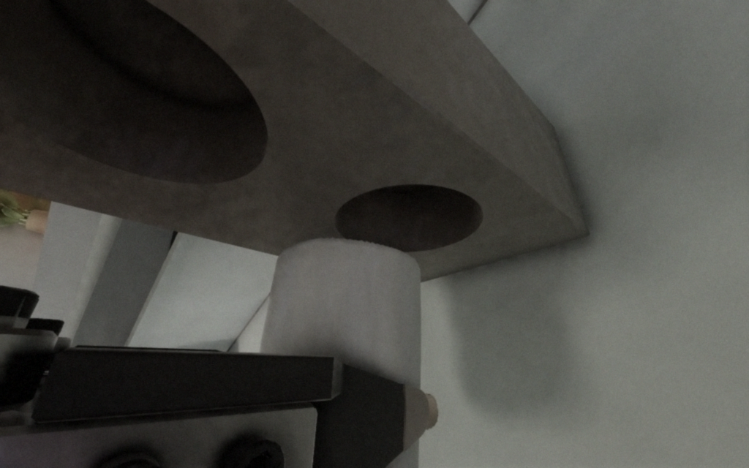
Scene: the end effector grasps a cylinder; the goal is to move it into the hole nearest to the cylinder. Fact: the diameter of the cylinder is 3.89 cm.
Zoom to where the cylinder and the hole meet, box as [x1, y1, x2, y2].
[110, 38, 540, 468]
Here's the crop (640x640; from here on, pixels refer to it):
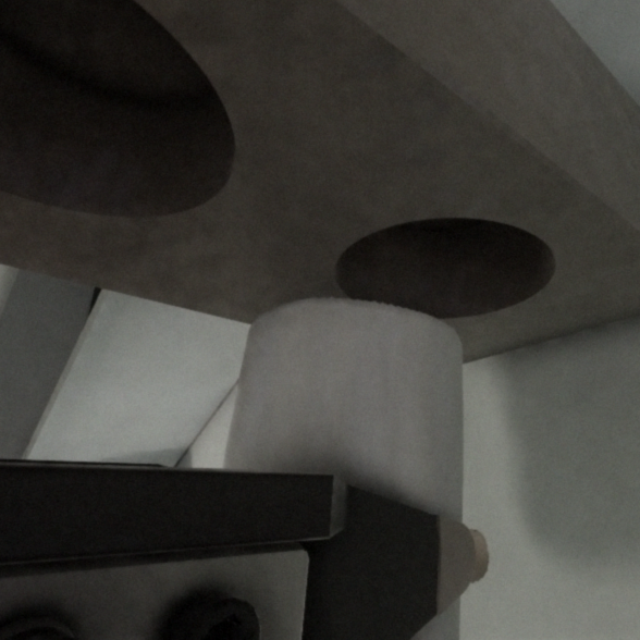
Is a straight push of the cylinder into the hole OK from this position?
No. Tilt the cylinder's rear end 3° right and 2° towards the camera, pivoting on its leading end. Shift the cylinder 15.6 mm right and 5.5 mm towards the camera. Then slide it straight in.
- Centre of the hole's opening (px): [443, 279]
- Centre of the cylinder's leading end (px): [358, 331]
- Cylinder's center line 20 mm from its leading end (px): [348, 445]
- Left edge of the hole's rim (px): [334, 280]
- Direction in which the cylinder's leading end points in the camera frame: [0.06, -0.92, 0.38]
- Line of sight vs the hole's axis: 64°
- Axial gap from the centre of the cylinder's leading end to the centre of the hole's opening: 7.9 mm
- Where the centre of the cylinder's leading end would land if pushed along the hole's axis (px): [360, 292]
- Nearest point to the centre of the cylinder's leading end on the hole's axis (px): [445, 319]
